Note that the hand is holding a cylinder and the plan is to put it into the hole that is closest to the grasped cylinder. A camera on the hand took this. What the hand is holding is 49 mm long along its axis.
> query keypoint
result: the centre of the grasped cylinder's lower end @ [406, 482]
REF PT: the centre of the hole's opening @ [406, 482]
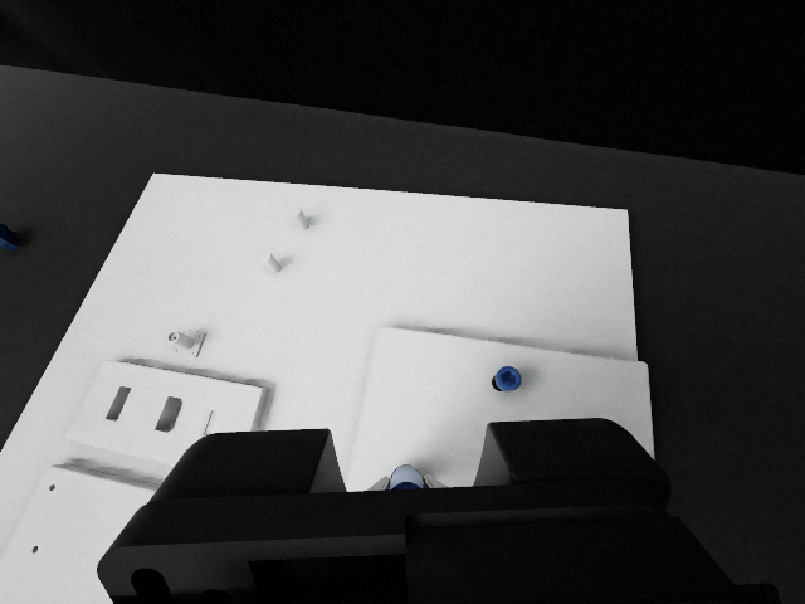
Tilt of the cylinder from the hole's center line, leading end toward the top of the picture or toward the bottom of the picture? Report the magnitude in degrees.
2.5° up

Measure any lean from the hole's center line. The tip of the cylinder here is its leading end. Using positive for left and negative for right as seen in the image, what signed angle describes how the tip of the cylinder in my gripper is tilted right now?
5.5°

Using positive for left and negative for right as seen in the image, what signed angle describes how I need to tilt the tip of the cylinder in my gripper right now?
-5.5°
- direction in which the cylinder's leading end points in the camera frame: [0.01, 0.33, 0.94]

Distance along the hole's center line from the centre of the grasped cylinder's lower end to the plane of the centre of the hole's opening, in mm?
Unclear when looking along the axis: roughly 0 to 4 mm. A side view would settle it.
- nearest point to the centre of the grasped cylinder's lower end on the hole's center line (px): [405, 482]
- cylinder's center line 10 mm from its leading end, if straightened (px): [404, 485]
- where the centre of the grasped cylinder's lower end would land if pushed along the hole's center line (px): [406, 482]
